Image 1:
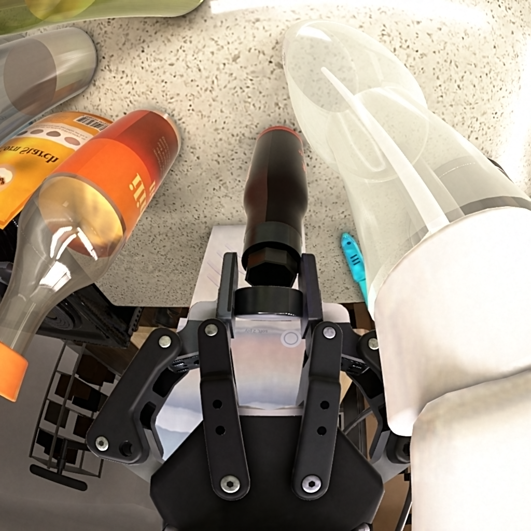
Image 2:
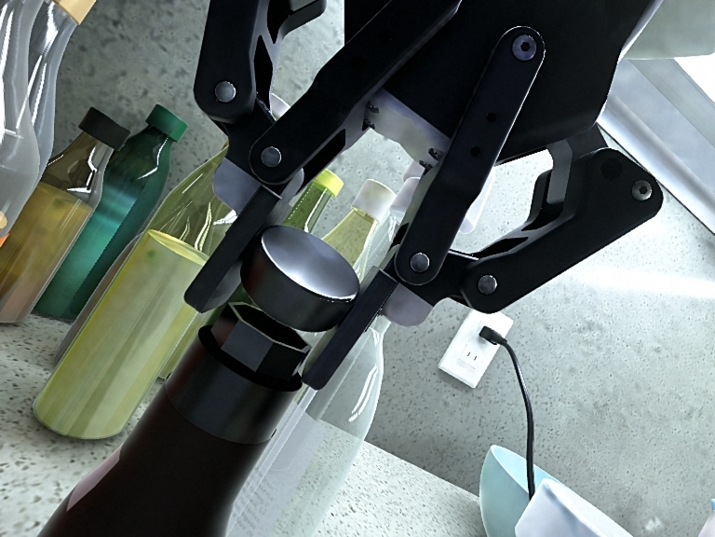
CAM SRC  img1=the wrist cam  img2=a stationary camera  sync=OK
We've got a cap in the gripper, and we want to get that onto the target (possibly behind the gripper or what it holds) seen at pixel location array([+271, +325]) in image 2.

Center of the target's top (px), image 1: (270, 278)
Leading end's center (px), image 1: (268, 292)
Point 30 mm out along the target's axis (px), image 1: (266, 330)
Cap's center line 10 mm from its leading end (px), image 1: (268, 313)
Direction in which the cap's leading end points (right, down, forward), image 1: [0.03, -0.96, 0.27]
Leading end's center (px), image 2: (292, 291)
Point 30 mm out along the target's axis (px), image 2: (327, 236)
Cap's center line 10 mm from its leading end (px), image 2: (309, 266)
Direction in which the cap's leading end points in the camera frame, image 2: [-0.55, 0.74, 0.40]
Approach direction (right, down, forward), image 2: [-0.53, 0.85, -0.03]
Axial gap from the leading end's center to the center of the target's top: 11 mm
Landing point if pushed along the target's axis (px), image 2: (272, 323)
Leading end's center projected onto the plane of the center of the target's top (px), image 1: (270, 274)
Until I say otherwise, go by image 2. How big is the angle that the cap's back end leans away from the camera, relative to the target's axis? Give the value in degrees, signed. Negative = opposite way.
-26
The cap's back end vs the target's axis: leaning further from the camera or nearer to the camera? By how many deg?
26° nearer
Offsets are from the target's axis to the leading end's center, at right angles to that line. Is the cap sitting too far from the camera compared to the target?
Yes
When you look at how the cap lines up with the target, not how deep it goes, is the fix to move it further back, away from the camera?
No
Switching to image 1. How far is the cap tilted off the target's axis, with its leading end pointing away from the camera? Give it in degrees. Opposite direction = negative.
-26
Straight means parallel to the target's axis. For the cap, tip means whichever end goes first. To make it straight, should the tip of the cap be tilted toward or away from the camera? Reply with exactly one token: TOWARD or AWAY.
AWAY
